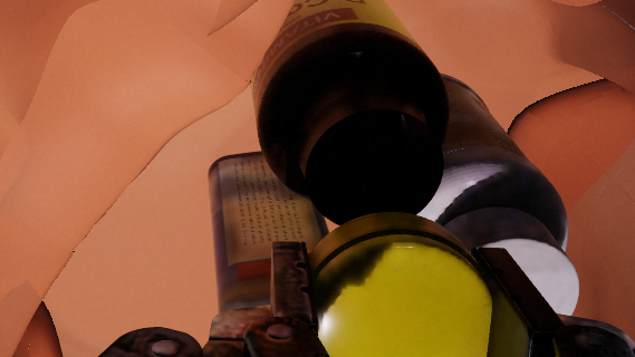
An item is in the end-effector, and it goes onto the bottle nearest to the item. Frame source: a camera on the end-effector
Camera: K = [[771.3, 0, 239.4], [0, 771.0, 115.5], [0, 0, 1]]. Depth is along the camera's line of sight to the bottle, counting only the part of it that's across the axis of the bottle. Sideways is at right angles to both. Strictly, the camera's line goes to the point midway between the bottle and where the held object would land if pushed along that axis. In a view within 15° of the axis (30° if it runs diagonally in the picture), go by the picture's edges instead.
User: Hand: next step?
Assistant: Tilt the item's back end 11 degrees away from the viewer, pivoting on its leading end. Shift the item 0.72 cm to the right and 2.01 cm toward the viewer. Then slide it straight on.
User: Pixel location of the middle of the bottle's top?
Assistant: (374, 172)
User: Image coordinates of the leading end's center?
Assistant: (387, 298)
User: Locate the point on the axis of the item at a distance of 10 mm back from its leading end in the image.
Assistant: (395, 321)
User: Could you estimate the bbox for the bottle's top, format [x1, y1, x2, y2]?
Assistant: [305, 108, 443, 231]
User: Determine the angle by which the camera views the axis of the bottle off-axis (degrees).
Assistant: 31 degrees
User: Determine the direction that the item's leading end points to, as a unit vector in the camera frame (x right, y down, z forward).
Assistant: [0.02, -0.25, 0.97]
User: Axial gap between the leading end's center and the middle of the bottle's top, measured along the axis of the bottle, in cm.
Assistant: 1.76 cm
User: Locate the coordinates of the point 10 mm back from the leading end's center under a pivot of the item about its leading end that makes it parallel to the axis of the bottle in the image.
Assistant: (398, 328)
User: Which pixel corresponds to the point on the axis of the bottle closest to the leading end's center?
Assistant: (392, 214)
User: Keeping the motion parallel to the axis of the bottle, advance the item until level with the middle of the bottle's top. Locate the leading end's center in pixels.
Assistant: (371, 251)
